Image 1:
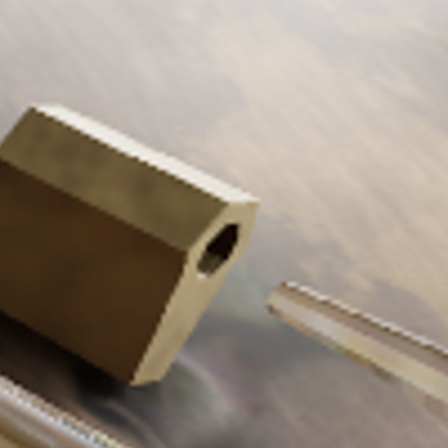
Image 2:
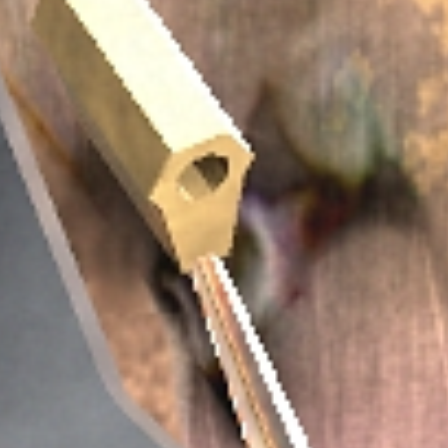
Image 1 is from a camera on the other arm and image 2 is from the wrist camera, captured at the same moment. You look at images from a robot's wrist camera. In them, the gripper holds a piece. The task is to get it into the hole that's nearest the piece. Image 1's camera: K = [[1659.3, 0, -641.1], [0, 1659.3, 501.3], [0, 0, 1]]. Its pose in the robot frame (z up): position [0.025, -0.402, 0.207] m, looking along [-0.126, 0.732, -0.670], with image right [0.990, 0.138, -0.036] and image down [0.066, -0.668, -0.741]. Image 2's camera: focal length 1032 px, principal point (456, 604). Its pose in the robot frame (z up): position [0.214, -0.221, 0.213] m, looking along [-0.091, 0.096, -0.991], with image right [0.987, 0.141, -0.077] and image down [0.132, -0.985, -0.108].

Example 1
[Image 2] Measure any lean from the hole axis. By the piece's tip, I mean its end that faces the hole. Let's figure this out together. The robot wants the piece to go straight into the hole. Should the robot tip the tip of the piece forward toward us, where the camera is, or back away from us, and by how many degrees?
Forward toward us, 8 degrees.
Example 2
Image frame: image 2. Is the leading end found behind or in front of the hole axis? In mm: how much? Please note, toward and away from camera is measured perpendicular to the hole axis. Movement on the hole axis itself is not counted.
3.2 mm in front
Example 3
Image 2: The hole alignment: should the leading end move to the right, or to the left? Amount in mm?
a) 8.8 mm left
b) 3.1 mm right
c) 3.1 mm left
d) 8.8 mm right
d
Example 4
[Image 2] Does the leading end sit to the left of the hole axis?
Yes
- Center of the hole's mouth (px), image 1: (218, 251)
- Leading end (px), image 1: (279, 296)
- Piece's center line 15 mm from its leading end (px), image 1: (353, 334)
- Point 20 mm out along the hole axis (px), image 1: (320, 302)
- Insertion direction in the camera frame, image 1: [-0.56, -0.54, 0.63]
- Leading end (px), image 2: (205, 265)
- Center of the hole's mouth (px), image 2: (202, 177)
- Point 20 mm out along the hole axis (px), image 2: (259, 259)
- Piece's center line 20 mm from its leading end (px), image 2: (241, 355)
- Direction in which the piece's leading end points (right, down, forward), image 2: [-0.38, -0.89, 0.26]
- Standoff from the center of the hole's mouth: 16.9 mm
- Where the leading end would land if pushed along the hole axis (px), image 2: (157, 195)
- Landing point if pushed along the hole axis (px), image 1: (193, 252)
